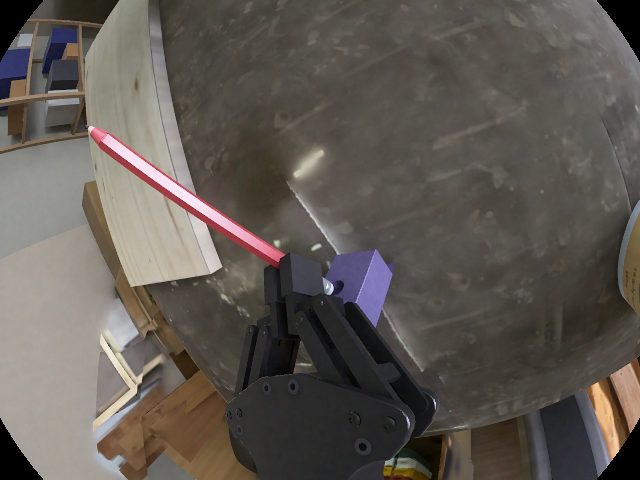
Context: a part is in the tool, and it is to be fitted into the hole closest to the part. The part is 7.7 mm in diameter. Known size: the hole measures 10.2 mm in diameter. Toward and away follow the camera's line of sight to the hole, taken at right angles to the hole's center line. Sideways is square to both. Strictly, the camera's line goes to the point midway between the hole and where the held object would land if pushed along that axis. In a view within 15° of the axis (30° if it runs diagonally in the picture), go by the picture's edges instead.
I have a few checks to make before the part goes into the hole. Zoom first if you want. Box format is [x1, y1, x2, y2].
[290, 250, 390, 350]
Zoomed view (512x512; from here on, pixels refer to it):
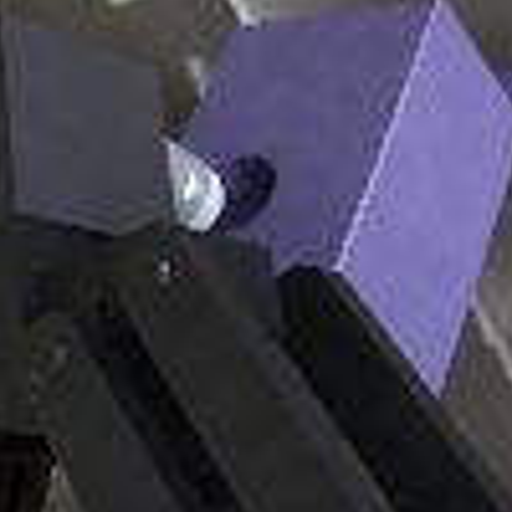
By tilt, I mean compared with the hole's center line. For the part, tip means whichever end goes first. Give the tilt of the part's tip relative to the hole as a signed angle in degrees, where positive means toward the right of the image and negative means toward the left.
+12.7°
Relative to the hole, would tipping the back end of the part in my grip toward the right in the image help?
Yes
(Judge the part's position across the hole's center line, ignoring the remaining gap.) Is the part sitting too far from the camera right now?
No
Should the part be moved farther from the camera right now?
Yes
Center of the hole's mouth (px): (234, 194)
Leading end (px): (202, 208)
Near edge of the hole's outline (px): (255, 217)
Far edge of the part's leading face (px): (187, 192)
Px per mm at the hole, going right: 9.6
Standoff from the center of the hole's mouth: 7.4 mm
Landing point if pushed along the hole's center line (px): (242, 251)
